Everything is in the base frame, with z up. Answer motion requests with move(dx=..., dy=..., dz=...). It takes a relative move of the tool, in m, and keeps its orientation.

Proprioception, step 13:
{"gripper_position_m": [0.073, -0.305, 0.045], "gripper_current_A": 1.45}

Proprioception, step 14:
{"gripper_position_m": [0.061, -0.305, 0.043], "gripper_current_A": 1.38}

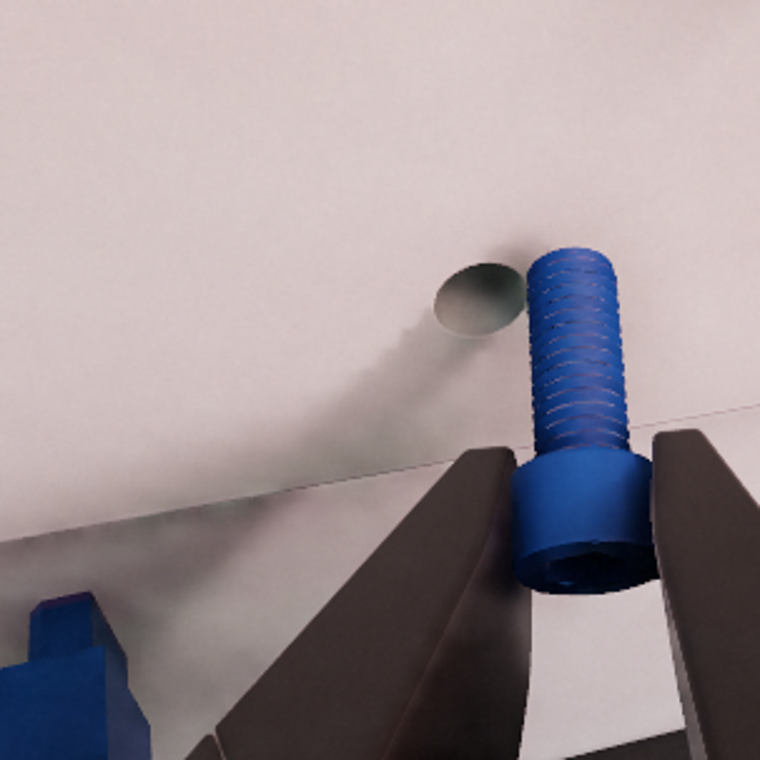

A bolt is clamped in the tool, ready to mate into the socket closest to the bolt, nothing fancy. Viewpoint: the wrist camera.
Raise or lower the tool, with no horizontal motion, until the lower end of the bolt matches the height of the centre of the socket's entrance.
move(dx=0.000, dy=0.000, dz=-0.006)
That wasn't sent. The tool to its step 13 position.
move(dx=0.012, dy=0.000, dz=0.002)
